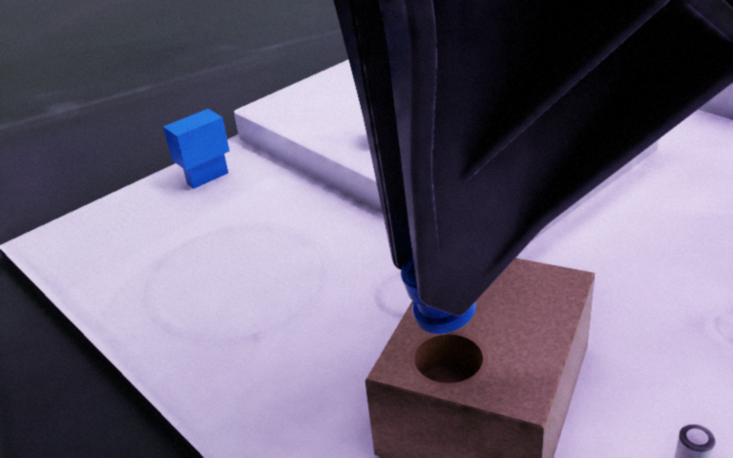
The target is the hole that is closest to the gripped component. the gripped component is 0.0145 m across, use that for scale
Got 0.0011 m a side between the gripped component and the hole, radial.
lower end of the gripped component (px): [445, 311]
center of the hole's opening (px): [448, 357]
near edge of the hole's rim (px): [449, 383]
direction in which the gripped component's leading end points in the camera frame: [0.31, 0.74, 0.60]
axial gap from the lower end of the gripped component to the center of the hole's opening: 15 mm
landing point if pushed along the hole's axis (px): [447, 359]
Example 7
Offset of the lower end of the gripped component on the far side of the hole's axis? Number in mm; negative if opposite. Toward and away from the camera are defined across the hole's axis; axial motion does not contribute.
0
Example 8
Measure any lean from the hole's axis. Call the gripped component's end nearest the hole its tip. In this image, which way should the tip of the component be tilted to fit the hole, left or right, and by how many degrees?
Left, 12 degrees
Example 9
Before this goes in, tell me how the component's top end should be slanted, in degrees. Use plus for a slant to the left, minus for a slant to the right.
-12°
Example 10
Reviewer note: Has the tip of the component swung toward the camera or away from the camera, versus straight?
The tip has swung 5° away from the camera.
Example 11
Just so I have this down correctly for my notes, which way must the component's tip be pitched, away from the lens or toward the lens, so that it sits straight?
Toward
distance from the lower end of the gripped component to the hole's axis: 1 mm
